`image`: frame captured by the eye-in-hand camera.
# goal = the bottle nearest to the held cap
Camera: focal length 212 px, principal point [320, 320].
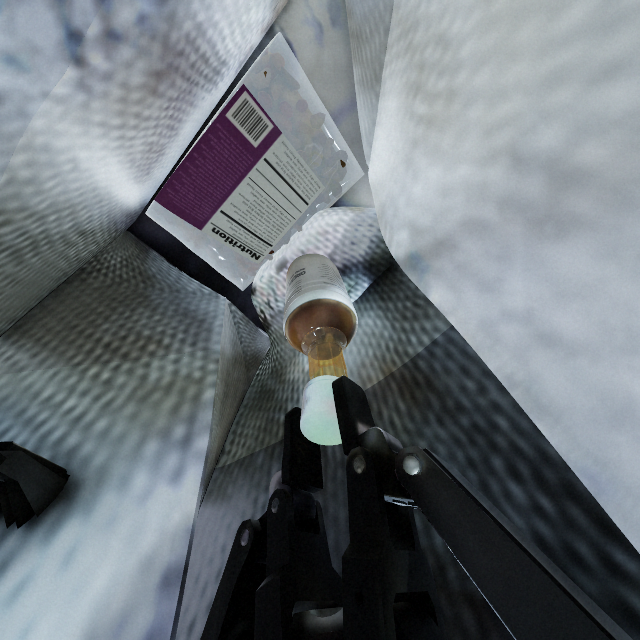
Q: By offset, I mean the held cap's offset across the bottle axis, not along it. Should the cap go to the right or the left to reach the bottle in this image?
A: The right
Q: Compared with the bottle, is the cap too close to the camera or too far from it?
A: Too far
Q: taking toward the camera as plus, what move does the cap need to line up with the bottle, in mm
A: +3.8 mm
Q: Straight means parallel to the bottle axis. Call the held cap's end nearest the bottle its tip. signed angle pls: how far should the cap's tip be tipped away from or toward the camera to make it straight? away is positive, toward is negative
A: -6°
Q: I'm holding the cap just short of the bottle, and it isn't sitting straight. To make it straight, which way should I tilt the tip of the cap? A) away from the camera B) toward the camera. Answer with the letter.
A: B
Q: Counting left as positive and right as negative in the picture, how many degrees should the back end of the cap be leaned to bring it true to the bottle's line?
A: -4°
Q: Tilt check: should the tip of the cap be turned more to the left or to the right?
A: left
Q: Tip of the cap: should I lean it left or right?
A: Left.
